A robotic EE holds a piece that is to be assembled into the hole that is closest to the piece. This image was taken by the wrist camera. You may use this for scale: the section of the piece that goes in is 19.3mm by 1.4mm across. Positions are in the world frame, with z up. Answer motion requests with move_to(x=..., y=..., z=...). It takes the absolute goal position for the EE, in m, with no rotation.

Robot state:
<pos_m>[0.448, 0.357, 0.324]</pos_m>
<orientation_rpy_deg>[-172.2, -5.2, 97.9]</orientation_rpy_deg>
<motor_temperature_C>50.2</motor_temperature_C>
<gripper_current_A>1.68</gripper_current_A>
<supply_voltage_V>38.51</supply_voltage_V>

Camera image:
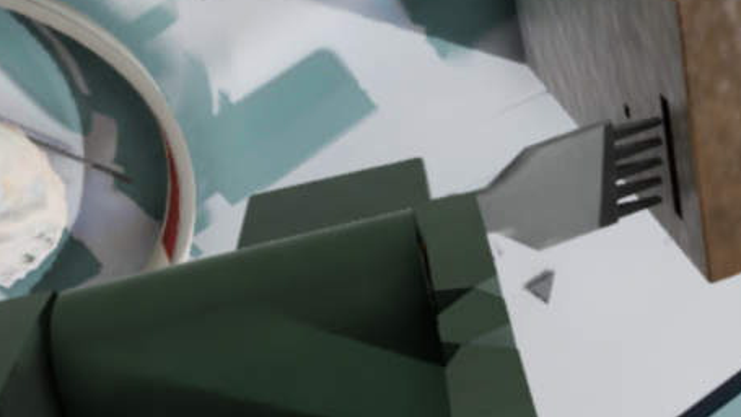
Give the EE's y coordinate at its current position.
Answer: 0.357 m
